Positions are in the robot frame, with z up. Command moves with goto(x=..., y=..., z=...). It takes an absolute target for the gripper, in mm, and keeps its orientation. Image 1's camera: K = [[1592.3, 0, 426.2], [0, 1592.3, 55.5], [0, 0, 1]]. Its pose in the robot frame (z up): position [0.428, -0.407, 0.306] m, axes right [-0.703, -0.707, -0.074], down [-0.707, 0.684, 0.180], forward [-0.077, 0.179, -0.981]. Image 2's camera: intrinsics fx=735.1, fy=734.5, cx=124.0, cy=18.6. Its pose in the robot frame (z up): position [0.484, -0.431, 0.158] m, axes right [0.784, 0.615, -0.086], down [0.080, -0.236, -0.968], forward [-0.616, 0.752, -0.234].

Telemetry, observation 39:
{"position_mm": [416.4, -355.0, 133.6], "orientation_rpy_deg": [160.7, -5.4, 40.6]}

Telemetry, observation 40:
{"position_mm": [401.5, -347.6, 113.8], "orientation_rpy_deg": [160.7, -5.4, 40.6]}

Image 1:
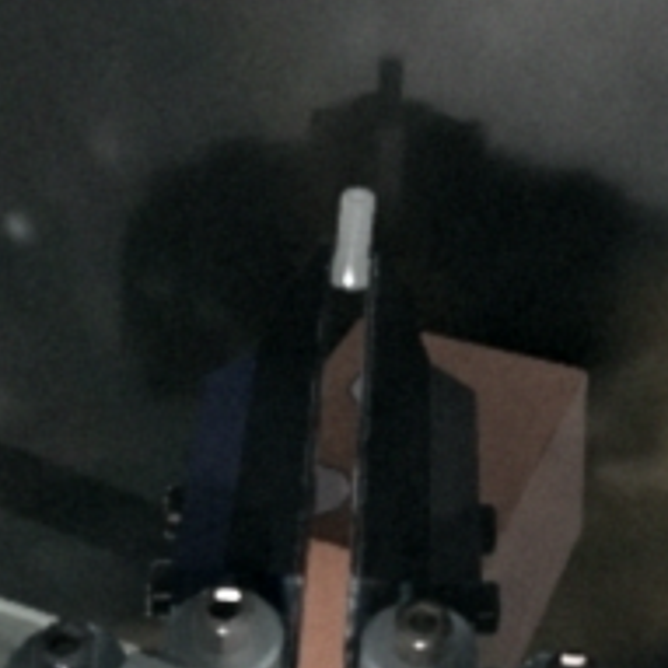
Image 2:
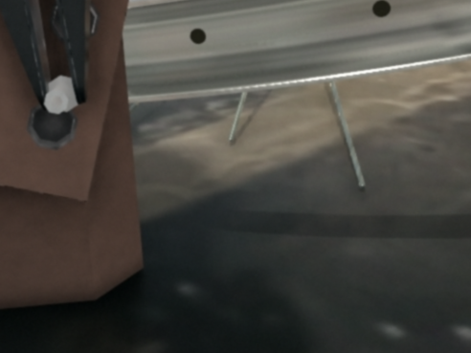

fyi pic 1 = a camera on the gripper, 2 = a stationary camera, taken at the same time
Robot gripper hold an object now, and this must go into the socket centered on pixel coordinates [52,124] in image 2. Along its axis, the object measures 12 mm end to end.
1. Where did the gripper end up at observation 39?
[416.4, -355.0, 133.6]
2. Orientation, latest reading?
[160.7, -5.4, 40.6]
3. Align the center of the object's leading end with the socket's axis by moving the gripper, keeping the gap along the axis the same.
goto(x=400.7, y=-351.1, z=106.8)
